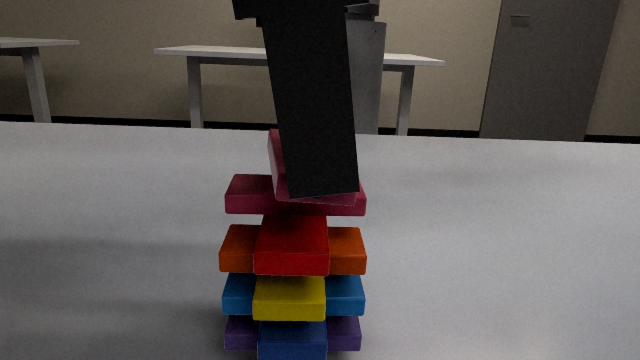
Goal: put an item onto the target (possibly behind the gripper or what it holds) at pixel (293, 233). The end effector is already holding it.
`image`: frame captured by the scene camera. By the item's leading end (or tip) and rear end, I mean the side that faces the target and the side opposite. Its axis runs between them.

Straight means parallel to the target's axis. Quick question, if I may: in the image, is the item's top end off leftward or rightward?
It is off 6° rightward.
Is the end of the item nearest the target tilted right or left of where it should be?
left
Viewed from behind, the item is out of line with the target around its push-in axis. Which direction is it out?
Counterclockwise
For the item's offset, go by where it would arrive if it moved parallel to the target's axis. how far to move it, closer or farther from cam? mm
closer, 8.2 mm
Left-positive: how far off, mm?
-2.6 mm
